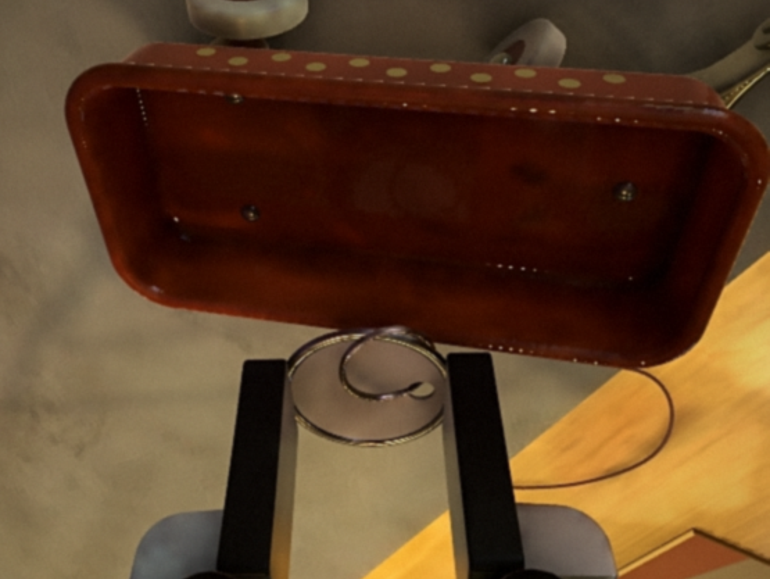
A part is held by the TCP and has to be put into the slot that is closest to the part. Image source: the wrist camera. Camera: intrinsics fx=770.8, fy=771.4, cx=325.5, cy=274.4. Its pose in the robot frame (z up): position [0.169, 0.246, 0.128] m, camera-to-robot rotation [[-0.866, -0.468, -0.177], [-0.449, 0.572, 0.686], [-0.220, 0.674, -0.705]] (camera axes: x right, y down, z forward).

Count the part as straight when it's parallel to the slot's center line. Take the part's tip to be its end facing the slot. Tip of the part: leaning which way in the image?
Left
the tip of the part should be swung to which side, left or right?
right
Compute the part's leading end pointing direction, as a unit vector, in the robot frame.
[0.16, 0.10, -0.98]
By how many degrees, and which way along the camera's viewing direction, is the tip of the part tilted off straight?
2° away from the camera
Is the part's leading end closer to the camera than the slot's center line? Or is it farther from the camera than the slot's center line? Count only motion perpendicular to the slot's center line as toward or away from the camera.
Farther
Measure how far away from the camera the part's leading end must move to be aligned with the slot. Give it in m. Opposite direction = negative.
-0.0270
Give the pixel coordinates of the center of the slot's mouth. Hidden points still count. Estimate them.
(384, 232)
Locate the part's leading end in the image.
(372, 381)
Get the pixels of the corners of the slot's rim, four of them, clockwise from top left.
(66, 84), (764, 137), (672, 367), (131, 295)
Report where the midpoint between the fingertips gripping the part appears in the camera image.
(368, 391)
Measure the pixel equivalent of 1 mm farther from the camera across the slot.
4.9
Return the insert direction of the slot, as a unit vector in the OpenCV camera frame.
[0.22, -0.67, 0.71]
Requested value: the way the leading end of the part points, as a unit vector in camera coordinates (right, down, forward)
[0.03, -0.68, 0.73]
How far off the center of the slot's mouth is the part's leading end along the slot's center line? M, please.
0.0077 m
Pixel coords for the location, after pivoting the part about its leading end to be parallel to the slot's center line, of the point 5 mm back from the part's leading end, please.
(367, 404)
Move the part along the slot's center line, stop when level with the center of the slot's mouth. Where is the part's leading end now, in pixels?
(380, 348)
